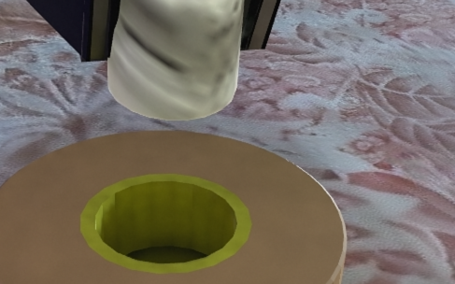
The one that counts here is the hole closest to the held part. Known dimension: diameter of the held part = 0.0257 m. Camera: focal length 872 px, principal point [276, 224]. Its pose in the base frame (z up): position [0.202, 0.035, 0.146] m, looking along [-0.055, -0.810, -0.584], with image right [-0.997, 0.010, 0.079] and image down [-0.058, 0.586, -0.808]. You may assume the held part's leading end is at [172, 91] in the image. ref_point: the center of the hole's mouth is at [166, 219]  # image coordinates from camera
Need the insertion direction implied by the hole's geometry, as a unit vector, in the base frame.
[0.00, 0.00, -1.00]
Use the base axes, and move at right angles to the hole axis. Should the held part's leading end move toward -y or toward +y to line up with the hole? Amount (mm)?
+y, 10 mm
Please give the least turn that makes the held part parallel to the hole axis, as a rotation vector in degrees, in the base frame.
[2, 1, 0]
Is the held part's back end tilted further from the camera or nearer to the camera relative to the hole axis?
nearer
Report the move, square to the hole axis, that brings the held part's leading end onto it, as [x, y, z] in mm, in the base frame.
[0.1, 9.9, 0.0]
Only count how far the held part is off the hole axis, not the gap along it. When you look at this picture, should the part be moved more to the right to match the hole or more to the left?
left
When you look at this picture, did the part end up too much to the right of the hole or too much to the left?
right
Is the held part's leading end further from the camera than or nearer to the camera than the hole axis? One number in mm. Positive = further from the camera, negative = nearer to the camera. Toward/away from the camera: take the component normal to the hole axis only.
10
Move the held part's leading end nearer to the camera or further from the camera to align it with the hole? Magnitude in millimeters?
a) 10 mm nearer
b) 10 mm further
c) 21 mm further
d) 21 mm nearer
a
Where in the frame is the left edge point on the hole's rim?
[94, 219]
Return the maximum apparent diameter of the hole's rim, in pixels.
141 px
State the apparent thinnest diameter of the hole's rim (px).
82 px
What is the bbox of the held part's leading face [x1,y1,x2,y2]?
[108, 61, 235, 123]
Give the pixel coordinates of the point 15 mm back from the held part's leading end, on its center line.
[174, 22]
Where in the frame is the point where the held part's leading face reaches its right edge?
[235, 93]
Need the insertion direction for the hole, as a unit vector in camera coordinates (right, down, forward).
[-0.08, 0.81, 0.58]
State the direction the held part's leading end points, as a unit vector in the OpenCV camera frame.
[-0.10, 0.79, 0.61]
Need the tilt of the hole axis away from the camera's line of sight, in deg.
54.2°
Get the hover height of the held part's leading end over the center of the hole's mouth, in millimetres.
25 mm
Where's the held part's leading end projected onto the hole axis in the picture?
[167, 114]
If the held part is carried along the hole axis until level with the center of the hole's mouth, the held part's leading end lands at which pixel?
[171, 193]
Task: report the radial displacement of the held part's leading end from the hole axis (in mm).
10 mm
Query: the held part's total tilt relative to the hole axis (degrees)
2.1°
